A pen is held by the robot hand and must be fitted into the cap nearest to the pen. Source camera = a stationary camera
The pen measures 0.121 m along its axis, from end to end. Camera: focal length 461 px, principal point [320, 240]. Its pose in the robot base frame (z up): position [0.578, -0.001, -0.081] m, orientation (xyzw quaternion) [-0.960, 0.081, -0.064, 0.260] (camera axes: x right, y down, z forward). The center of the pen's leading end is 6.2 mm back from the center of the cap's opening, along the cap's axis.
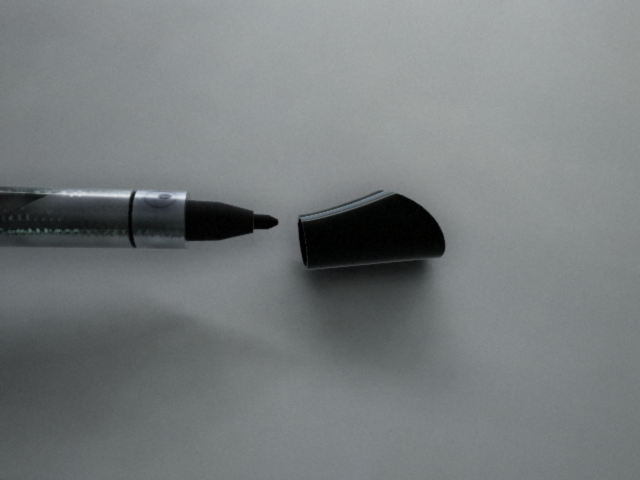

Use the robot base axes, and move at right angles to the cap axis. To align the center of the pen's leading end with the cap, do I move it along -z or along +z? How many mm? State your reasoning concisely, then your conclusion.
Move toward the bottom of the picture ≈ 6.4 mm, along [0.01, -0.86, -0.52]
Move to the far side ≈ 4.2 mm, along [0.01, 0.52, -0.86]
z: 6.4 × -0.52 + 4.2 × -0.86 = -6.9 mm
Answer: -z, 6.9 mm
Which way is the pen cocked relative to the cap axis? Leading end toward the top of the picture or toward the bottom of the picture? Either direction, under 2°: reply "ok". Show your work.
Leading end at [278, 222]
50 mm back along its center line: [81, 218]
If it were straight, that would be at [83, 246]
The difference has a component of 28.5 px toward the top of the picture
At about 3.94 px/mm, that's 28.5 / 3.94 = 7.2 mm
Its rear end leans asin(7.2 / 50) = 8° that way, so its leading end points toward the bottom of the picture
Answer: down
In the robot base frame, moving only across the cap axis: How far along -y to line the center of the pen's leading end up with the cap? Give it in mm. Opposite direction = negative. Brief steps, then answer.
Move toward the bottom of the picture ≈ 6.4 mm, along [0.01, -0.86, -0.52]
Move to the far side ≈ 4.2 mm, along [0.01, 0.52, -0.86]
y: 6.4 × -0.86 + 4.2 × 0.52 = -3.3 mm
Answer: 3.3
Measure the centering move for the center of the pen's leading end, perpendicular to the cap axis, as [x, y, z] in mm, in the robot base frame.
[0.1, -3.4, -6.9]
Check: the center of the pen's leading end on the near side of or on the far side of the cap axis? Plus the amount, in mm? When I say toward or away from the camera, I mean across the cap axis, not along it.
Unclear from this view: probably between 13.0 mm to the near side and 2.0 mm to the near side. I'd look again from closer, or from another side.
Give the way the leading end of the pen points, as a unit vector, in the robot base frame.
[0.99, -0.12, -0.06]
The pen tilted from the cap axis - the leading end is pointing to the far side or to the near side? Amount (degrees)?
0°
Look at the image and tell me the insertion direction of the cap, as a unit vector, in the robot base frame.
[1.00, 0.00, 0.02]
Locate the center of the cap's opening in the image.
[302, 242]
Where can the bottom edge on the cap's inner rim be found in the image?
[305, 266]
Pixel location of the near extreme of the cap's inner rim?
[305, 242]
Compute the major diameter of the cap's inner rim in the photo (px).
48 px
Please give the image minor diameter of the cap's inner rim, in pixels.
5 px
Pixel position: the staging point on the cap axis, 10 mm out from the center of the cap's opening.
[267, 247]
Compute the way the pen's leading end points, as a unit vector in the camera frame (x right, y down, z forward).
[0.99, 0.01, 0.15]
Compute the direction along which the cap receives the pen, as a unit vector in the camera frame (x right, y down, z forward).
[0.98, -0.13, 0.15]
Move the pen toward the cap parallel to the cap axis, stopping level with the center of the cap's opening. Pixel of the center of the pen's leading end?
[301, 219]
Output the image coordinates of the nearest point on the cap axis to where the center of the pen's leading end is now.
[280, 245]
